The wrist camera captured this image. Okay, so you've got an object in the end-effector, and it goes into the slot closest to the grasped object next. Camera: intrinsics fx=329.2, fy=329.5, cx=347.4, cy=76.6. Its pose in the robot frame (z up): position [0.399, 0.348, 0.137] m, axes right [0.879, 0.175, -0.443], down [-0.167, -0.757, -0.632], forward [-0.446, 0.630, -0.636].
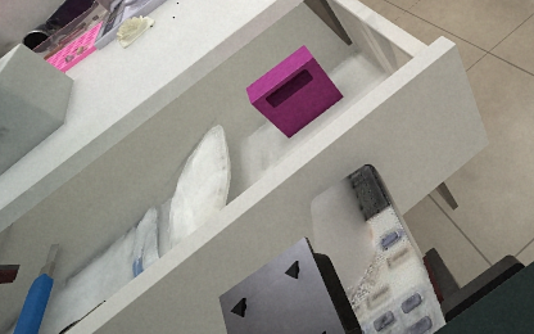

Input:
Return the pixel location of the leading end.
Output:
[344, 187]
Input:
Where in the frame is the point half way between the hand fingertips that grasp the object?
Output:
[381, 309]
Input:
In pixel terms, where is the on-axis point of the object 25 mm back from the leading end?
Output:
[351, 209]
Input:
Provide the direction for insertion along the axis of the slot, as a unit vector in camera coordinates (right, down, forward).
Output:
[-0.41, -0.49, 0.77]
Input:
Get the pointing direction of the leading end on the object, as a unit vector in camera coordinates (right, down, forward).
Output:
[-0.20, -0.29, 0.94]
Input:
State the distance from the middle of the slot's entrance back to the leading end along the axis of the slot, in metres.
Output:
0.1552
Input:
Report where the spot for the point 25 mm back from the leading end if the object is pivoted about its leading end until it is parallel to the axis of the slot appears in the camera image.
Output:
[359, 214]
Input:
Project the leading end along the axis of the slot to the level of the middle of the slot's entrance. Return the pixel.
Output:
[288, 81]
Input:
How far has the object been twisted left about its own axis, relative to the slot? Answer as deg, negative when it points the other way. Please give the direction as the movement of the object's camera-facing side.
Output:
-2
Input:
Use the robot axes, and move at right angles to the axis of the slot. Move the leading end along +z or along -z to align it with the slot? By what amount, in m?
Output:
0.0086 m -z
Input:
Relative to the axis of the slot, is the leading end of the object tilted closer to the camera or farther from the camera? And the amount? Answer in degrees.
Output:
18° farther
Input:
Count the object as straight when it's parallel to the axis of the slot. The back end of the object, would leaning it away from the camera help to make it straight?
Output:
Yes
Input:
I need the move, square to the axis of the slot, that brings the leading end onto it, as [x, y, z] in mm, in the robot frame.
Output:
[-3.6, -2.9, -8.6]
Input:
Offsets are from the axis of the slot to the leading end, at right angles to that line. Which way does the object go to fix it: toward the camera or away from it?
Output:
Away from the camera, 9.4 mm.
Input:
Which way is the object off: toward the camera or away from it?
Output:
Toward the camera, 9.4 mm.
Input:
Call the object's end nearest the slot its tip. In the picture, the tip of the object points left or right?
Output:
right
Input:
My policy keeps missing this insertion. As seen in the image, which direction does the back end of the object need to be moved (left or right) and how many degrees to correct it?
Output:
Right, 7 degrees
